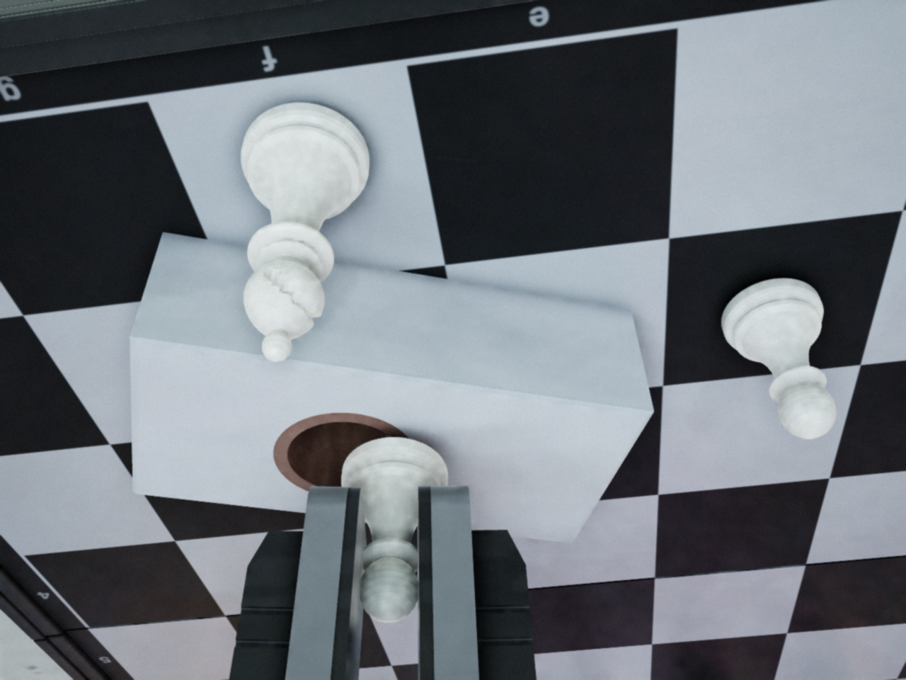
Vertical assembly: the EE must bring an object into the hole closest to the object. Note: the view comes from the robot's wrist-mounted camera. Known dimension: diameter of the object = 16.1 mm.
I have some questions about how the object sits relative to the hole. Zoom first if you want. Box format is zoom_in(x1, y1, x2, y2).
zoom_in(180, 280, 580, 680)
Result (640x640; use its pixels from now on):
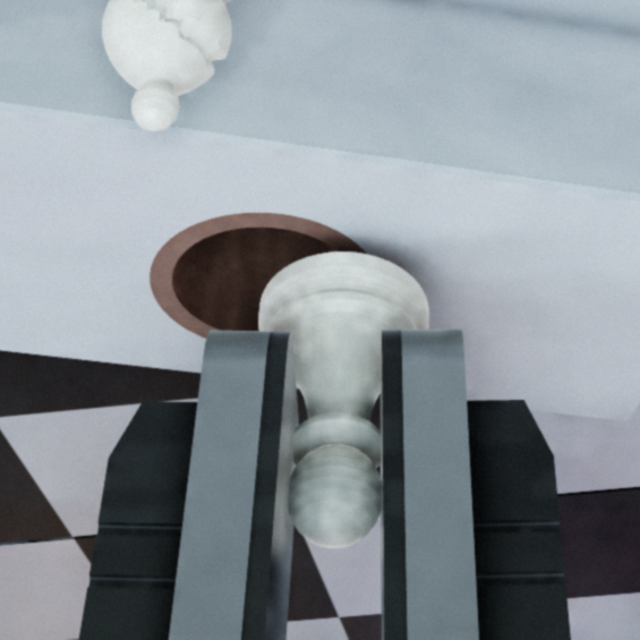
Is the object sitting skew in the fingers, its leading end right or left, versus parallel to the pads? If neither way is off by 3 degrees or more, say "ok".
ok
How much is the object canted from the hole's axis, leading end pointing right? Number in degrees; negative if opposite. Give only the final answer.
+1
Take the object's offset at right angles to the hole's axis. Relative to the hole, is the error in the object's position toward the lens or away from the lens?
Toward the lens
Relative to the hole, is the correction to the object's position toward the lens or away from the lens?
Away from the lens
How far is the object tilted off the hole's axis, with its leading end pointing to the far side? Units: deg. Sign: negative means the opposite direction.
+7
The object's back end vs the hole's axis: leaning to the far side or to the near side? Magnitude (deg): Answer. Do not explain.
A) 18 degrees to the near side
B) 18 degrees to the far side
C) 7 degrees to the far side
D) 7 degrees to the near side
D
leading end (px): (344, 305)
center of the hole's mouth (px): (265, 285)
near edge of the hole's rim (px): (266, 227)
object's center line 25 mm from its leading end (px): (333, 530)
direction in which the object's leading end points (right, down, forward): [-0.01, -0.63, 0.77]
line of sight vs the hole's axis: 53 degrees
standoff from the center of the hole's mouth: 3.6 mm
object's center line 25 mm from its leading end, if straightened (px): (337, 549)
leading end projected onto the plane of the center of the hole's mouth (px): (345, 275)
